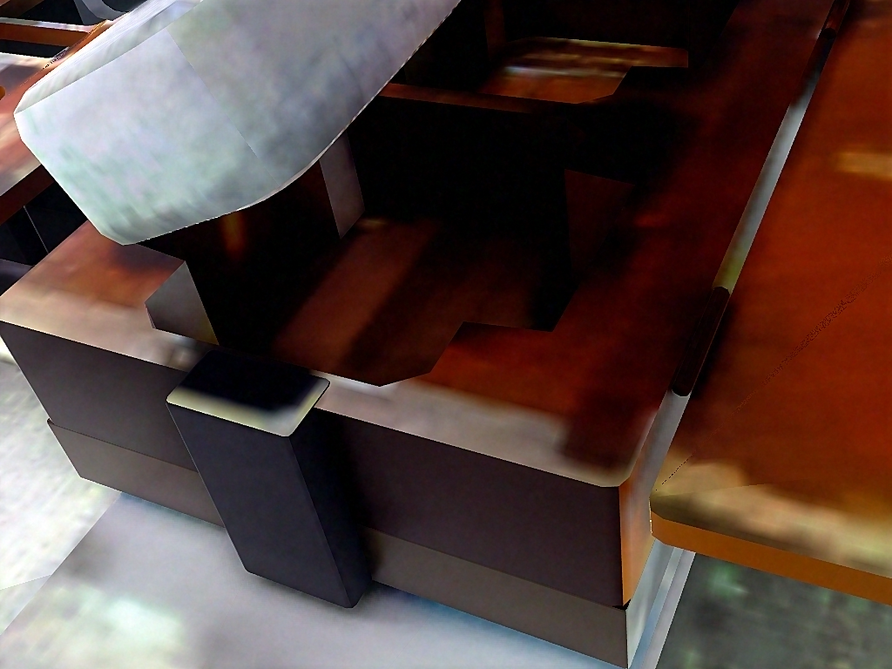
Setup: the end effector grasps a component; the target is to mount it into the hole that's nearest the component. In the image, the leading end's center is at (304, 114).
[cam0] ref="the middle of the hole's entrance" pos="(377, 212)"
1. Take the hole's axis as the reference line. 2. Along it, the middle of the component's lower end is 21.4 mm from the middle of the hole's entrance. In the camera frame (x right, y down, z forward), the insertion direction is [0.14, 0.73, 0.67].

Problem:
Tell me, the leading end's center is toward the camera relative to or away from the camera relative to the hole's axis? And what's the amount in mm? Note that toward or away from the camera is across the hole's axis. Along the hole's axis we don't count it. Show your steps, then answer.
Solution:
Leading end at (304, 114), hole at (377, 212)
Gap along the axis ≈ 21.4 mm
Pushed straight in, it lands at (329, 206)
Its miss has a component of 17.0 px away from the camera
Scale that way ≈ 2.78 px/mm
Offset = 17.0 / 2.78 = 6.1 mm
=> Away, 6.1 mm
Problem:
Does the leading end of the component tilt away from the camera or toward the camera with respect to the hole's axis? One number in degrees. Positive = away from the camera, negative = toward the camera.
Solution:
-15
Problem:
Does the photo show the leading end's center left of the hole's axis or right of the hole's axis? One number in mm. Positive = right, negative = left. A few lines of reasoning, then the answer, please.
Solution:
Leading end at (304, 114), hole at (377, 212)
Gap along the axis ≈ 21.4 mm
Pushed straight in, it lands at (329, 206)
Its miss has a component of 45.7 px left
Scale that way ≈ 4.97 px/mm
Offset = 45.7 / 4.97 = 9.2 mm
=> -9.2
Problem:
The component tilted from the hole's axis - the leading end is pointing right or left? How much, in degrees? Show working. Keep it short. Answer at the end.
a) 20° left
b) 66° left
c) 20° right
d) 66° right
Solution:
Leading end at (304, 114)
20 mm back along its center line: (241, 21)
If it were straight, that would be at (277, 14)
The difference has a component of 38.1 px left
At about 5.65 px/mm, that's 38.1 / 5.65 = 6.7 mm
Its upper end leans asin(6.7 / 20) = 20° that way, so its leading end points right
=> c
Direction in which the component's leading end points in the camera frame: [0.50, 0.74, 0.45]
